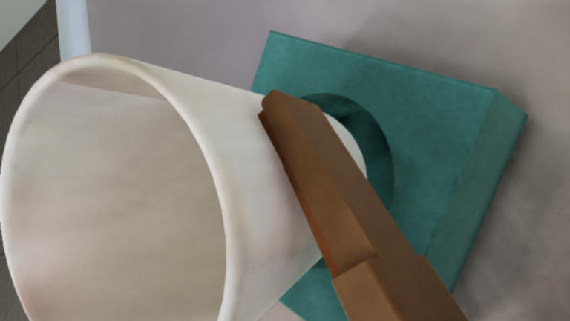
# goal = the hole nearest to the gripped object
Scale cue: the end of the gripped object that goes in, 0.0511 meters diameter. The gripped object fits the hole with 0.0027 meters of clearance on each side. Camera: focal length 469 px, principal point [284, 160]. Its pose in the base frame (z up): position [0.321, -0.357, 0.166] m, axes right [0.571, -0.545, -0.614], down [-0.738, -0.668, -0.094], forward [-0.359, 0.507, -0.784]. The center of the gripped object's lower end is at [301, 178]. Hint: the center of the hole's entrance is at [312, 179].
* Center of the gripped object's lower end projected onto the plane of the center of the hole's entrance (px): [312, 179]
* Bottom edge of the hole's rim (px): [303, 267]
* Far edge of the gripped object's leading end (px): [244, 173]
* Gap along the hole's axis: 6 mm

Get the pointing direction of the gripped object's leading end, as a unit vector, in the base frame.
[0.04, 0.22, -0.98]
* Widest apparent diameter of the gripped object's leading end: 141 px
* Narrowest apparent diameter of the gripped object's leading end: 122 px
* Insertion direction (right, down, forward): [0.61, 0.09, 0.78]

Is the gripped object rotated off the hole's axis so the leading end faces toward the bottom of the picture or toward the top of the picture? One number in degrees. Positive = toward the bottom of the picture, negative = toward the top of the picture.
-10

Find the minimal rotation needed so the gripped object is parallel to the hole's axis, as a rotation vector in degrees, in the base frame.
[-12, 3, 0]

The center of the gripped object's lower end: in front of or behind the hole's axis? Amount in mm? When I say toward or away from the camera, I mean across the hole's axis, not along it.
0 mm

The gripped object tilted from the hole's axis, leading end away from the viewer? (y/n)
Yes

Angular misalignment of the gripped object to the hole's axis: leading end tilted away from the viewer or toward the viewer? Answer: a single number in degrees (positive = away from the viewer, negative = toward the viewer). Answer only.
8
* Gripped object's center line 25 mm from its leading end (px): [257, 189]
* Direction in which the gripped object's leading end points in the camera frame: [0.51, -0.09, 0.86]
